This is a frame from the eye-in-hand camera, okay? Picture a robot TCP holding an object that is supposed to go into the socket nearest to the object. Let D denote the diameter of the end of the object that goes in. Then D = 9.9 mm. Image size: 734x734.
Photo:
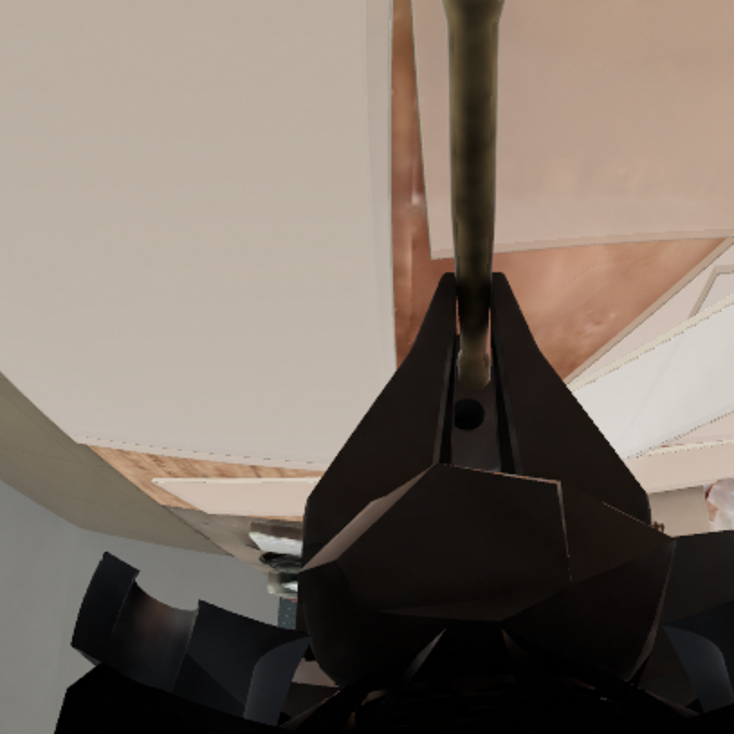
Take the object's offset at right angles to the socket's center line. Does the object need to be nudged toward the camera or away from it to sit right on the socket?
Toward it
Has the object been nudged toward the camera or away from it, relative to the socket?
Away from it
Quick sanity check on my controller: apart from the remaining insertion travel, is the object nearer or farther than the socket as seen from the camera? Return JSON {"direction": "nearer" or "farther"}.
{"direction": "farther"}
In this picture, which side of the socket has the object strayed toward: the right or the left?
It has strayed toward the right.
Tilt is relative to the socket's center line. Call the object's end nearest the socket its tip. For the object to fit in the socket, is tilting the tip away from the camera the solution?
Yes
